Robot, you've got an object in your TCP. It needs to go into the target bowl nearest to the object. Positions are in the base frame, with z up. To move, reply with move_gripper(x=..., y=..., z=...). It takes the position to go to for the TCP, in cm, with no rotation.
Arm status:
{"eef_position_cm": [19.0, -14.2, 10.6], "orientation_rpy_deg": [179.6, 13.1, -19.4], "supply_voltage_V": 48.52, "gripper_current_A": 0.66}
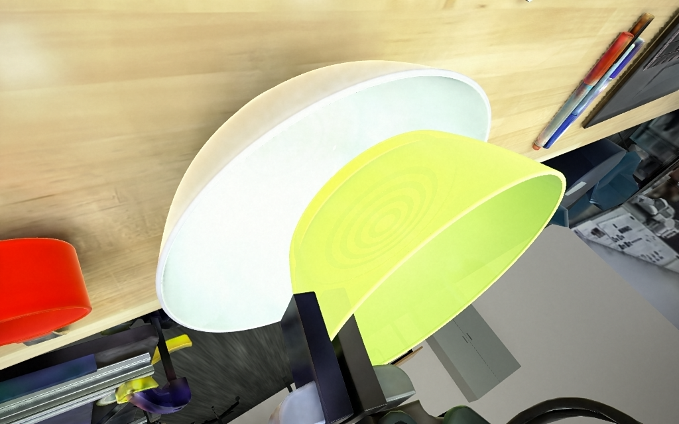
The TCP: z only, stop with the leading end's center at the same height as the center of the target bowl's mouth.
move_gripper(x=19.0, y=-14.2, z=10.0)

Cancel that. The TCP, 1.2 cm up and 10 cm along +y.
move_gripper(x=19.0, y=-4.2, z=11.8)
